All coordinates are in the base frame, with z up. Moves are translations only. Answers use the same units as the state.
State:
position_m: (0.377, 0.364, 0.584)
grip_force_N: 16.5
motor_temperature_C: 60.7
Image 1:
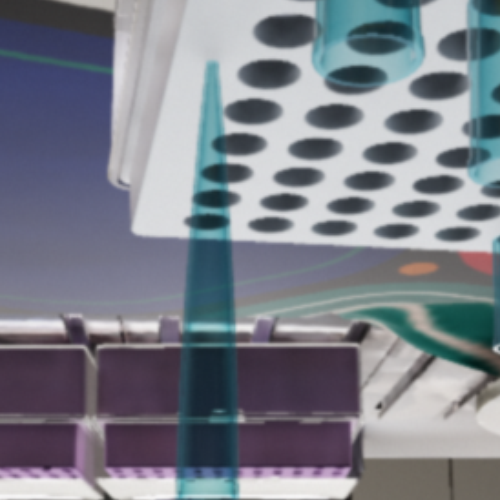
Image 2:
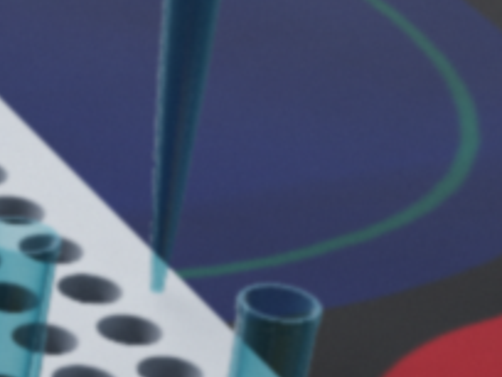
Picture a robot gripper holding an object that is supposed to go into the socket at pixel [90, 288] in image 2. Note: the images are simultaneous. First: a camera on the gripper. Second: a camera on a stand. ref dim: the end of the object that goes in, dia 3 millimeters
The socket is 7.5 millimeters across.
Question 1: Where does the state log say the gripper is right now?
(0.377, 0.364, 0.584)

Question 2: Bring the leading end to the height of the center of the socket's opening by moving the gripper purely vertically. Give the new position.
(0.377, 0.364, 0.584)
